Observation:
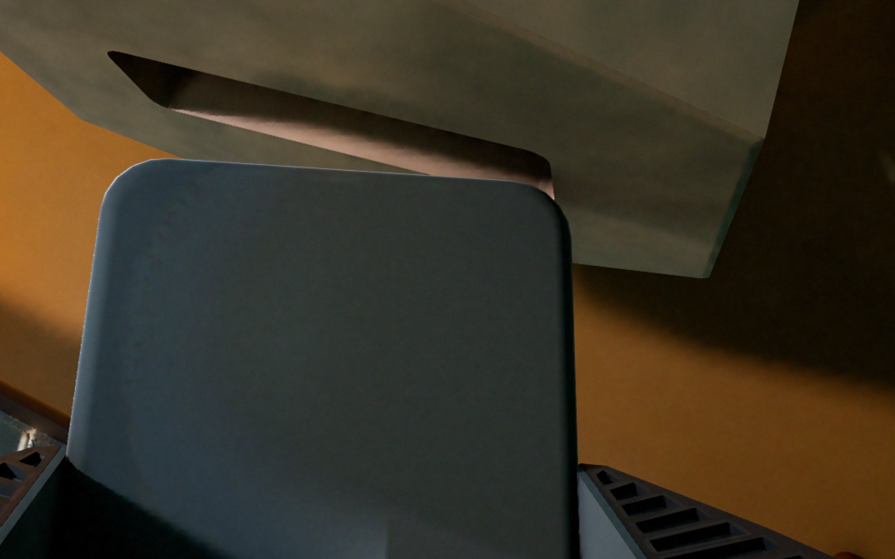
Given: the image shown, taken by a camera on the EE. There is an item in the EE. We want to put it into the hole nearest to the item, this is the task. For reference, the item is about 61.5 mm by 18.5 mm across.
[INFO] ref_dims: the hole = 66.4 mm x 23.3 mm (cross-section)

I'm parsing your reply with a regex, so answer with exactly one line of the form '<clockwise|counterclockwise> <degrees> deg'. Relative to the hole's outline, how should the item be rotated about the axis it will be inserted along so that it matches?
counterclockwise 13 deg
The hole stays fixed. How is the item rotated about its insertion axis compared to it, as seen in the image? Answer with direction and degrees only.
clockwise 13 degrees
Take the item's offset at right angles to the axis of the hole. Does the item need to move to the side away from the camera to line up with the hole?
Yes
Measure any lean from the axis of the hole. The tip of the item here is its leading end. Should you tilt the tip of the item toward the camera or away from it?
toward
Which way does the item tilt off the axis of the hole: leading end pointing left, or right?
Left
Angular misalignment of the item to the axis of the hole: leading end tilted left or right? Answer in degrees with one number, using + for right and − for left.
-14
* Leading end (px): [341, 191]
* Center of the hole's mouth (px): [332, 128]
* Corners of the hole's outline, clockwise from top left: [98, 46], [549, 155], [555, 205], [157, 106]
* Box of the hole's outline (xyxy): [98, 46, 555, 205]
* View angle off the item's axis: 66 degrees
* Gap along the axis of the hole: 10.5 mm
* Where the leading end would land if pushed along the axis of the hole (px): [363, 121]
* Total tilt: 18 degrees
